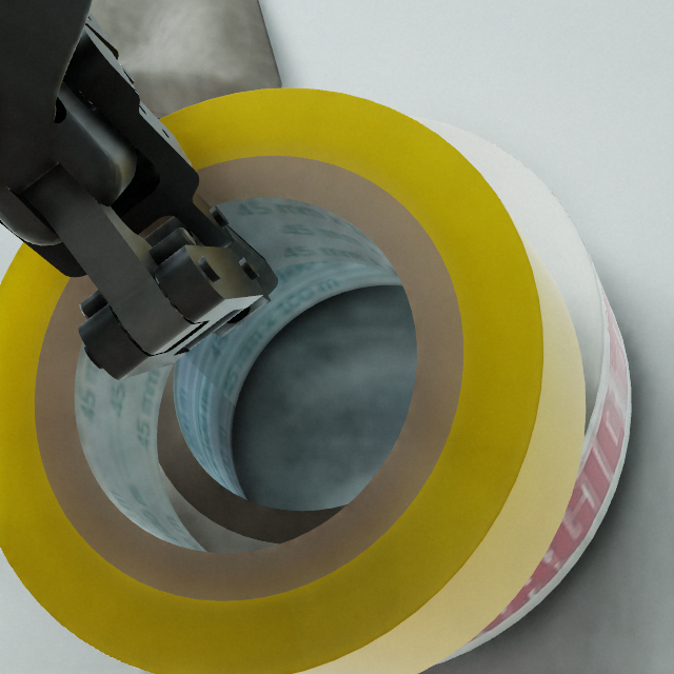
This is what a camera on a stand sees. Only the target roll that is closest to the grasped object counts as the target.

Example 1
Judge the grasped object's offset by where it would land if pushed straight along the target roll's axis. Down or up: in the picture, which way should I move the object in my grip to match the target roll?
up
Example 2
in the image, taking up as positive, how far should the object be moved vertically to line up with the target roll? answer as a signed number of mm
+22.4 mm
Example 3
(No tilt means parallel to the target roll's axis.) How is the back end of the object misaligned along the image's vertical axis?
Tilted down
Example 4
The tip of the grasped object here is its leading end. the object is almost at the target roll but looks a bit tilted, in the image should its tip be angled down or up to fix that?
its tip should be angled down.
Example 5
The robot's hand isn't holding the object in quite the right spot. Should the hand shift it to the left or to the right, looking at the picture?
It should shift it to the left.
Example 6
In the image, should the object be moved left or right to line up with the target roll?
Left
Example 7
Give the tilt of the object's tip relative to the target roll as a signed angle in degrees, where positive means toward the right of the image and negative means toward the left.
+2°
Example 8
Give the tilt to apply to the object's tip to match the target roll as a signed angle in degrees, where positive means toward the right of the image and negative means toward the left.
-2°
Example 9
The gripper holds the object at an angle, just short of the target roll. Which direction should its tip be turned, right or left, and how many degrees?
Left, 2 degrees
